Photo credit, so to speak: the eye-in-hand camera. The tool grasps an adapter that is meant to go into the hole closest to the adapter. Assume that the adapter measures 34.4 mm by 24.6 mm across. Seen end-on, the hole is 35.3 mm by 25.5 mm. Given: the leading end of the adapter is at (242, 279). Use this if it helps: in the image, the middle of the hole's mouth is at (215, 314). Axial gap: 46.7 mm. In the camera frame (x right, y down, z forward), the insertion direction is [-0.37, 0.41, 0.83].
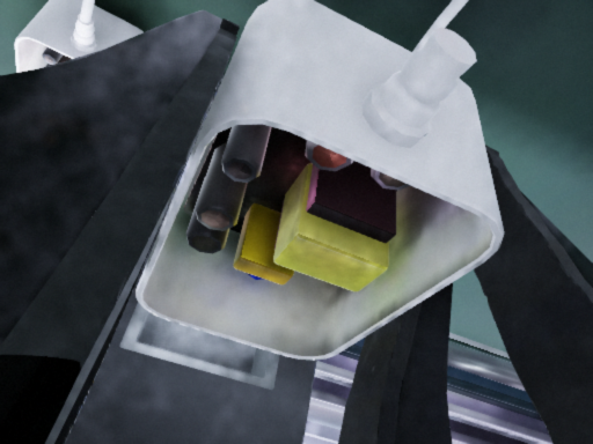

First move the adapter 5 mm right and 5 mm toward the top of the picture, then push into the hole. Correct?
No. Tilt the adapter's rear end 3° left and 7° toward the bottom of the picture, pivoting on its leading end. Then make that move, and push it straight in.

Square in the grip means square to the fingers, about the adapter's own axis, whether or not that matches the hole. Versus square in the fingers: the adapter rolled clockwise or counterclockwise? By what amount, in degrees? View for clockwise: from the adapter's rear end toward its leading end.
0°

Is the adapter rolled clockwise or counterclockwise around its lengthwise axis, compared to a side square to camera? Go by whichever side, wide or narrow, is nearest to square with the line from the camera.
counterclockwise

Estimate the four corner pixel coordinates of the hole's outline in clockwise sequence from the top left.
(167, 253), (282, 292), (263, 378), (135, 341)

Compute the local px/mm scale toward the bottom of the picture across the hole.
3.6

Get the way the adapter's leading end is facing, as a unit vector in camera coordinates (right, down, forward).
[-0.42, 0.51, 0.75]

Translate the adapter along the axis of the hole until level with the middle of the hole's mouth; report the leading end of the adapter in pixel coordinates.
(194, 333)

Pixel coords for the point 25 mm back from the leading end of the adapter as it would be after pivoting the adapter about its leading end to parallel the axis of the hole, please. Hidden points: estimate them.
(291, 224)
